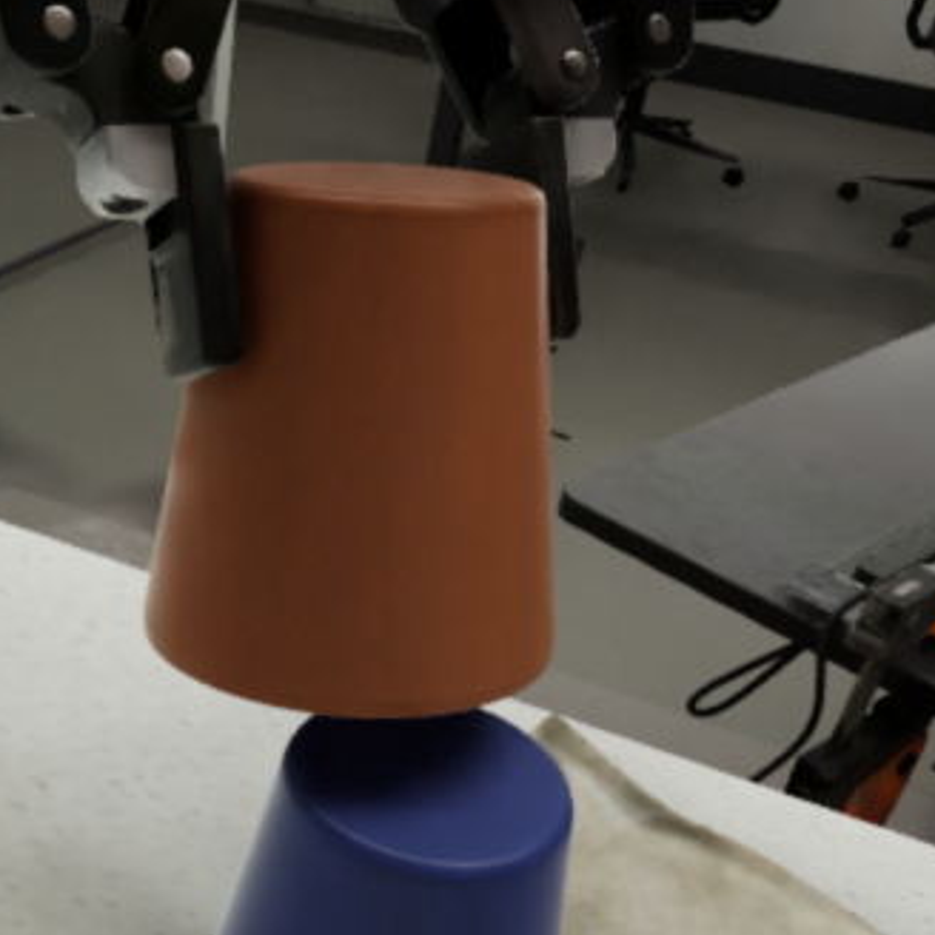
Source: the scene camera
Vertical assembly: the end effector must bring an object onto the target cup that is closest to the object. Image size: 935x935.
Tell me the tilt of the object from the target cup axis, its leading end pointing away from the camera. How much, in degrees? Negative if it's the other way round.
-10
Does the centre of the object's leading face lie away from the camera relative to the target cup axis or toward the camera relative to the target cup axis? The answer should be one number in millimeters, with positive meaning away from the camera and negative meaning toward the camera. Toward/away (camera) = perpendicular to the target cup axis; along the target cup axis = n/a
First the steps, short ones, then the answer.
Leading end at [345, 630], target cup at [430, 772]
Gap along the axis ≈ 11.7 mm
Pushed straight on, it lands at [336, 679]
Its miss has a component of 71.5 px away from the camera
Scale that way ≈ 3.08 px/mm
Offset = 71.5 / 3.08 = 23.2 mm
Final answer: 23.2
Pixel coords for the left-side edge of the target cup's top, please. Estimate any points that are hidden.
[289, 742]
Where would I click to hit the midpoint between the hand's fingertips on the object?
[376, 383]
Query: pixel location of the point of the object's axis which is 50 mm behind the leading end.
[368, 369]
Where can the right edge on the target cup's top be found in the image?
[574, 802]
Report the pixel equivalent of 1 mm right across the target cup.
5.5
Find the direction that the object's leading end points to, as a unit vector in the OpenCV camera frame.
[-0.03, 0.89, 0.45]
